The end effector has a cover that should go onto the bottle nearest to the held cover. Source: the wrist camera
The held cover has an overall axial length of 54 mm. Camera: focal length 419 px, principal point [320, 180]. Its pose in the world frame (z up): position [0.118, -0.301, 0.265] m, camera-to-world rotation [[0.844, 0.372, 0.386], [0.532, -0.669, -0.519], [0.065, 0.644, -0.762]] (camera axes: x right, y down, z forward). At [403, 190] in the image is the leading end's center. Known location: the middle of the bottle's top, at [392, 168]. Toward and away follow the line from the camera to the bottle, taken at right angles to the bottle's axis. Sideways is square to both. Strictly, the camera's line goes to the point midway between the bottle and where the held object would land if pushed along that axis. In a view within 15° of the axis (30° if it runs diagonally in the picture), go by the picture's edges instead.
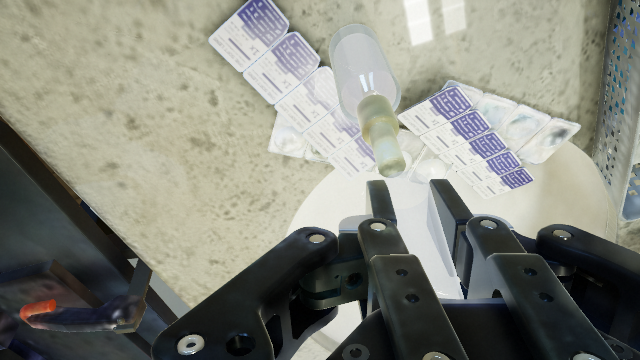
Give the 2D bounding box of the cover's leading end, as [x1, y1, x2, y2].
[377, 170, 430, 209]

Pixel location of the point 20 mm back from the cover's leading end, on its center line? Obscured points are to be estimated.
[412, 226]

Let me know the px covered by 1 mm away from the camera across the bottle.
1.8

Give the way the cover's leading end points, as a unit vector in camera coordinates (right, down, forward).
[-0.01, -0.65, 0.76]

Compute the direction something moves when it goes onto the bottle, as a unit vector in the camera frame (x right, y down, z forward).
[-0.06, -0.64, 0.76]

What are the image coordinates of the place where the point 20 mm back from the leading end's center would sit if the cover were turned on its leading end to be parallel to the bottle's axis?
[415, 226]

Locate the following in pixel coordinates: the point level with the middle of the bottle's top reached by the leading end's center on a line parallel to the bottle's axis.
[397, 170]

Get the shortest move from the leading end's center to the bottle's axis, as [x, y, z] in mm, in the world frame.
[-2.4, 0.0, 0.0]

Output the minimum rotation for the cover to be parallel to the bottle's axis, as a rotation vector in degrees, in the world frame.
[-2, 2, 0]

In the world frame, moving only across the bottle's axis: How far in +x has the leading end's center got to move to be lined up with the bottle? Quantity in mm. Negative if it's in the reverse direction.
-2.4

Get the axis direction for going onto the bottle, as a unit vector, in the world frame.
[0.00, 0.00, -1.00]

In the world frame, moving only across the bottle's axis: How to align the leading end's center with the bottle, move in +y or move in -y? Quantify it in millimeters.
0.0 mm

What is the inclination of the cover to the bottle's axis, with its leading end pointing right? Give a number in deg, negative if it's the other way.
3

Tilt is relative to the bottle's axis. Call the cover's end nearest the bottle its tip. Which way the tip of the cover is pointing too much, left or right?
It points too much to the right.

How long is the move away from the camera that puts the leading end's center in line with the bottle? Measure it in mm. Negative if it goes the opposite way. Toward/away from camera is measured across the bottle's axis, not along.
-1.9

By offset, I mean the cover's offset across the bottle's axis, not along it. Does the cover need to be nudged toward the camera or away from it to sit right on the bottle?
Toward it
